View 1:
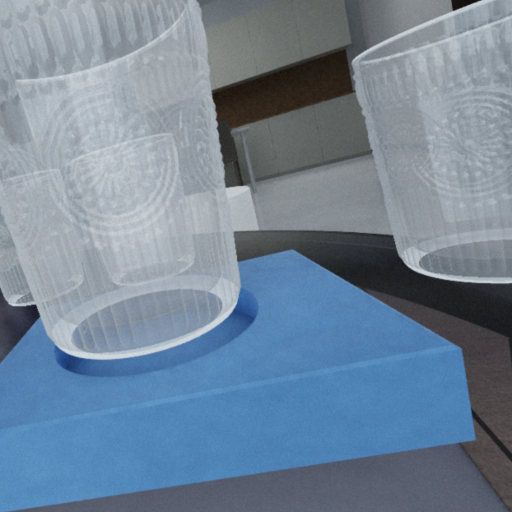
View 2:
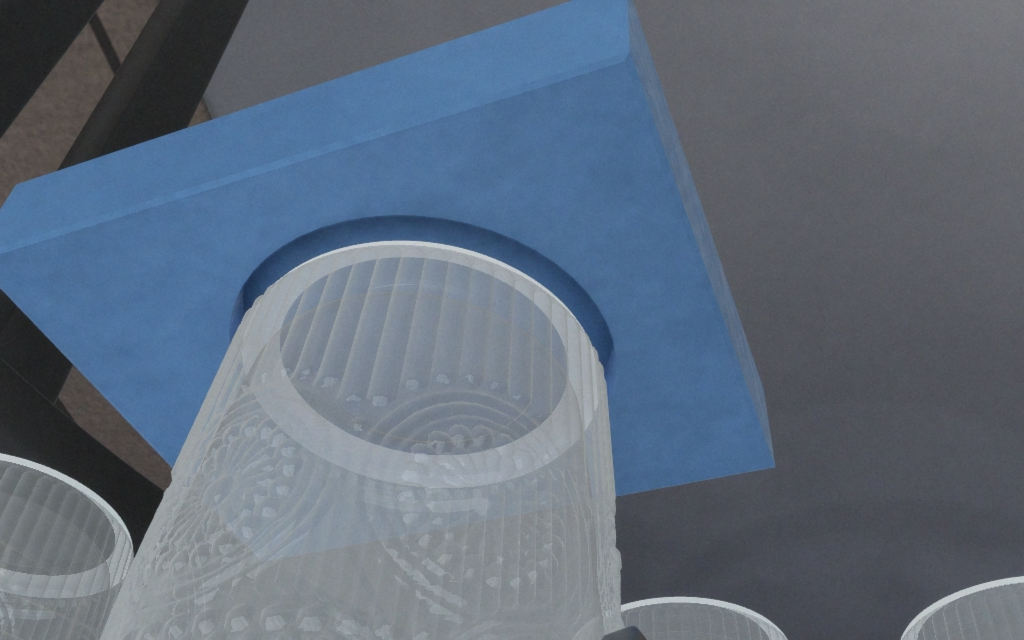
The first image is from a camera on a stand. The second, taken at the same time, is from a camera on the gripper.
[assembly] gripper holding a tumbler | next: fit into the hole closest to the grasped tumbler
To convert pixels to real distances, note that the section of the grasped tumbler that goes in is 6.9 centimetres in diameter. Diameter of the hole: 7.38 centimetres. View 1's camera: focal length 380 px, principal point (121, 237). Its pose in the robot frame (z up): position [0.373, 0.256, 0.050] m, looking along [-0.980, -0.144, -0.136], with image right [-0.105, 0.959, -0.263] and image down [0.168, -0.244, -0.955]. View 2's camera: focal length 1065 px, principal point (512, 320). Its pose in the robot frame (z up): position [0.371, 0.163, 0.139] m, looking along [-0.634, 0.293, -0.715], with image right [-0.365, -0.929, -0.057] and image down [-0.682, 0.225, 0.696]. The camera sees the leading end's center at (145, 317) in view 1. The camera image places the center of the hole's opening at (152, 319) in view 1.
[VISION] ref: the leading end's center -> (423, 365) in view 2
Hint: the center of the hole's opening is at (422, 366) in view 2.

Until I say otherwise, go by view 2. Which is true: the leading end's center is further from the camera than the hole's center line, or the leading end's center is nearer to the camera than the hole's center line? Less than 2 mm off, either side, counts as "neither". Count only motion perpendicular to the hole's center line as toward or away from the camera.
nearer
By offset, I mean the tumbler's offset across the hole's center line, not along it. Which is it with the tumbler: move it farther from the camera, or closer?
Move it farther from the camera, 3.4 mm.
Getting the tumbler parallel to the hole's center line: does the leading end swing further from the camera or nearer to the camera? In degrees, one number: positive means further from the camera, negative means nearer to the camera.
1
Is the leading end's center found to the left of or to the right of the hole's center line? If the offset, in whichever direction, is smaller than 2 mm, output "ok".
ok
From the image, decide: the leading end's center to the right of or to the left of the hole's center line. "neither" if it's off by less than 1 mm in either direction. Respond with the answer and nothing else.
neither
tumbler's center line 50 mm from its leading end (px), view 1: (110, 178)
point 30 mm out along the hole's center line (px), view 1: (131, 241)
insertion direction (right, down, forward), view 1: [0.26, 0.96, 0.14]
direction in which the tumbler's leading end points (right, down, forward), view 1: [0.25, 0.96, 0.13]
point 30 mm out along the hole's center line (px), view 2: (402, 493)
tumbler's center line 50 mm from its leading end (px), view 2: (382, 603)
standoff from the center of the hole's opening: 2.8 mm
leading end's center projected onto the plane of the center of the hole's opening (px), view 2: (425, 354)
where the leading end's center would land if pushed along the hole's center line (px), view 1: (147, 324)
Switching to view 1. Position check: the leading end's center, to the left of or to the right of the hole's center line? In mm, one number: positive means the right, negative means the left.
-2.3
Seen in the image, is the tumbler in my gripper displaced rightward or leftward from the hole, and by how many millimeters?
Leftward, 2.3 mm
